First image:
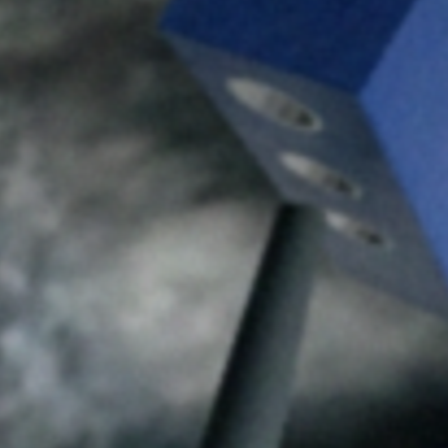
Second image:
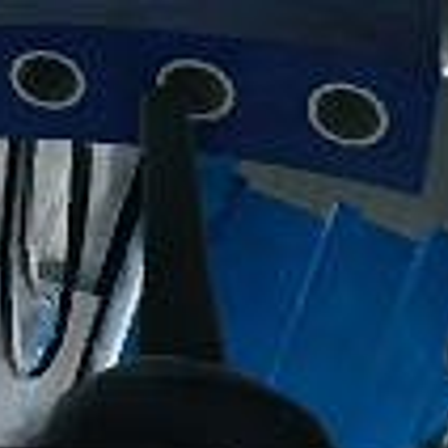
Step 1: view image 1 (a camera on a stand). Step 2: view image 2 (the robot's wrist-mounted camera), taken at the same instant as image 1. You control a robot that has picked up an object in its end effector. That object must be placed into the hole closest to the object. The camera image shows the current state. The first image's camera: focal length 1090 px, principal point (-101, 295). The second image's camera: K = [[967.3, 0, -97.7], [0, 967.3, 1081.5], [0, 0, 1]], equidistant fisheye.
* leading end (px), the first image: (302, 215)
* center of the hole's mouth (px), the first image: (319, 175)
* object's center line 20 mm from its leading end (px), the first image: (270, 331)
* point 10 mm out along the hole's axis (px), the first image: (284, 233)
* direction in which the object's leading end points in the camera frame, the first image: [0.35, -0.88, 0.31]
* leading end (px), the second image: (163, 97)
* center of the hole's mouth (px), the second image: (194, 90)
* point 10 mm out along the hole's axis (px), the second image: (185, 113)
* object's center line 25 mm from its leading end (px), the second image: (172, 199)
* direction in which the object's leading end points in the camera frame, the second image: [0.03, -0.96, -0.27]
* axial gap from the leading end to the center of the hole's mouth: 5.6 mm
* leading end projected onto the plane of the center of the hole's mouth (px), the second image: (169, 84)
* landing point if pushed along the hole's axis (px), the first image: (321, 183)
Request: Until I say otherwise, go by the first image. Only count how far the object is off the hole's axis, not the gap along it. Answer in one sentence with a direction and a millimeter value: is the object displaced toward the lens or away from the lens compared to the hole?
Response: It is displaced 4.2 mm away from the lens.
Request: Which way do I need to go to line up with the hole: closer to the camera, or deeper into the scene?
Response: Closer to the camera.
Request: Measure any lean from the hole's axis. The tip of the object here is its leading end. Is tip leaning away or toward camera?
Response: away
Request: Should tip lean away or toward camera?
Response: toward
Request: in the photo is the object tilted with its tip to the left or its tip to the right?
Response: left
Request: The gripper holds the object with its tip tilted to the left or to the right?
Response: The tip is tilted to the left.
